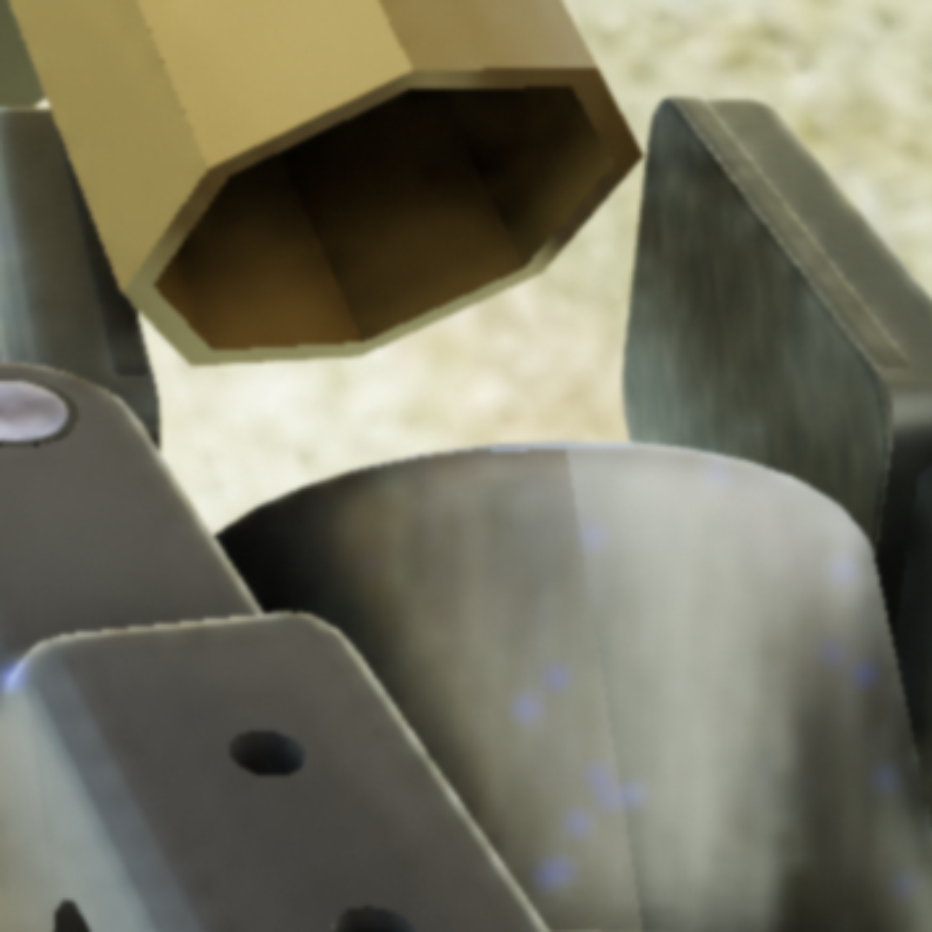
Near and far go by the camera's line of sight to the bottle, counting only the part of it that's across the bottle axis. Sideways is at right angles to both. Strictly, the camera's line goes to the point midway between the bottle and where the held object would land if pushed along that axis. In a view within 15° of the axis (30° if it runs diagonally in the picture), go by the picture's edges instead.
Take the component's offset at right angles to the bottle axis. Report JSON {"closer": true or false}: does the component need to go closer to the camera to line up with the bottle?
{"closer": true}

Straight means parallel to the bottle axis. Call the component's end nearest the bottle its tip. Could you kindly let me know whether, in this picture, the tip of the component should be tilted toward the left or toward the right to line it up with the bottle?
The tip should be tilted toward the left.
